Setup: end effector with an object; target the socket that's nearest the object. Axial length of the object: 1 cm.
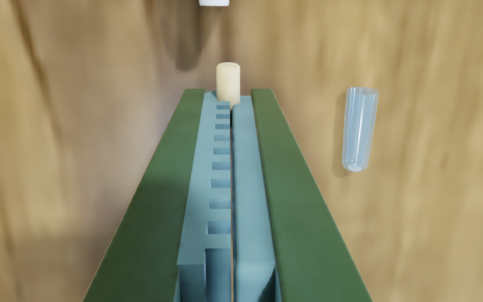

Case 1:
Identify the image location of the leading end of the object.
[228, 64]
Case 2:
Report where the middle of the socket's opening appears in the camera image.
[214, 5]
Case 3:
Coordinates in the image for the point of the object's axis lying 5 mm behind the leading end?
[228, 97]
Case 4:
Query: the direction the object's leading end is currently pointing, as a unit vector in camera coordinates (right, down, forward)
[0.00, -0.91, -0.41]
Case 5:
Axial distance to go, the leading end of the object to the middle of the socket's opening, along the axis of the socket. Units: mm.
8 mm
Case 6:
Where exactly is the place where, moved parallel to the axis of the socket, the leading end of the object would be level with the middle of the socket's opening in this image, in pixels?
[228, 5]
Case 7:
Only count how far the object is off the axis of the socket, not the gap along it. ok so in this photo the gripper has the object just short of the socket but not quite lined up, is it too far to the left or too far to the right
too far to the right
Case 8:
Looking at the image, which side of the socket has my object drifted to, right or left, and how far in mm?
Right, 2 mm
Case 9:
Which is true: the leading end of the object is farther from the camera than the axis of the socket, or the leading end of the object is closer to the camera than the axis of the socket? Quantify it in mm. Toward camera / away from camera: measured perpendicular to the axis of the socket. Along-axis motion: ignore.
Unclear from this view: probably between 17 mm closer and 4 mm farther. I'd look again from closer, or from another side.
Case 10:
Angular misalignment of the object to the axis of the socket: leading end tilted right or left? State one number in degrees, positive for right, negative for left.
0
